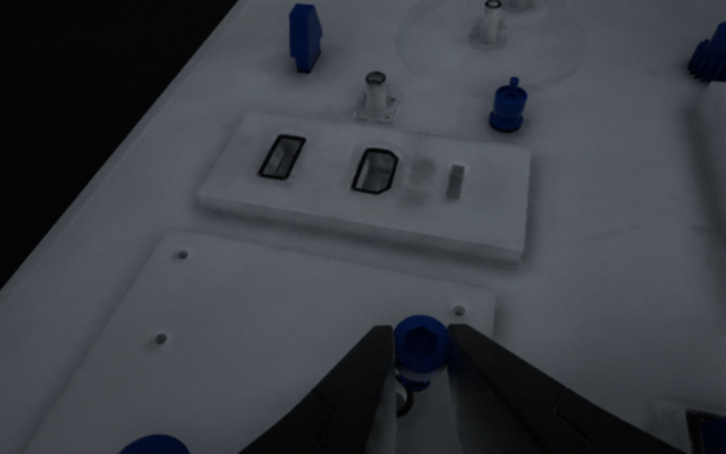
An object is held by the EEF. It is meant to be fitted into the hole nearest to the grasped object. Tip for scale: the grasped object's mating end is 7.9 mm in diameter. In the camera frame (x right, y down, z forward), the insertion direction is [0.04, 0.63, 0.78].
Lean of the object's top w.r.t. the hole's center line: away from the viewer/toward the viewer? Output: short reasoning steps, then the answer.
If it were straight, the object would be seen about 22° from end-on
It's seen about 14° from end-on
Its top leans 22 - 14 = 8° toward the viewer, so its lower end points away from the viewer
So: toward
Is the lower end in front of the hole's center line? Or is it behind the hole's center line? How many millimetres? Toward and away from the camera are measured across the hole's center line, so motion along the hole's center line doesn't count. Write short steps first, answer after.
Lower end at (415, 376), hole at (389, 394)
Gap along the axis ≈ 6.9 mm
Pushed straight in, it lands at (414, 386)
Its miss has a component of 10.2 px away from the viewer
Scale that way ≈ 3.73 px/mm
Offset = 10.2 / 3.73 = 2.7 mm
So: behind, 2.7 mm
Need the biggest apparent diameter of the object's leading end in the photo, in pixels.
33 px
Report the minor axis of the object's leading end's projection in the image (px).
31 px
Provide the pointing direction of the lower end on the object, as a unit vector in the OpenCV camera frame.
[0.05, 0.51, 0.86]
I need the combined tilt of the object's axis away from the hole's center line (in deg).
8°
